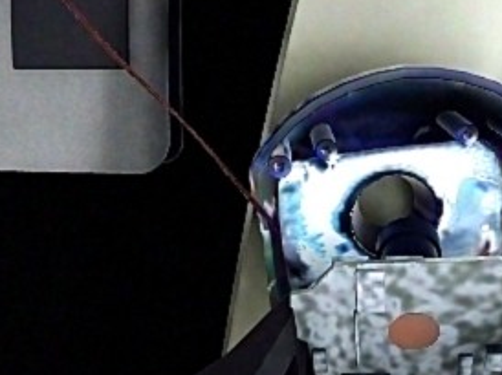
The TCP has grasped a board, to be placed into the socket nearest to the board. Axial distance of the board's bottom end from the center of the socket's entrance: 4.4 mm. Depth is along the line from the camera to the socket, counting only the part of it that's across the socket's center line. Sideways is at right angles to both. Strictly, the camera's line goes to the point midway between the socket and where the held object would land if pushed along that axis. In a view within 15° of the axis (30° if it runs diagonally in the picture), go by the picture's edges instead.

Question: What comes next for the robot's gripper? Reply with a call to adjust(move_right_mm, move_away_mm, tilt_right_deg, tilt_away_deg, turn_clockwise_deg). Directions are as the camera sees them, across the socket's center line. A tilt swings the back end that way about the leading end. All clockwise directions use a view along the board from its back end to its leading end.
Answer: adjust(0.1, -5.5, 14, -6, 0)
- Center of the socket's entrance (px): (396, 218)
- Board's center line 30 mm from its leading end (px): (413, 321)
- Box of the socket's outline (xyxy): [351, 175, 440, 259]
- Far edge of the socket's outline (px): (415, 253)
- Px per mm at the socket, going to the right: 3.9
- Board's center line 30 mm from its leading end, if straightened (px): (439, 298)
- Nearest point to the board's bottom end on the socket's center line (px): (399, 224)
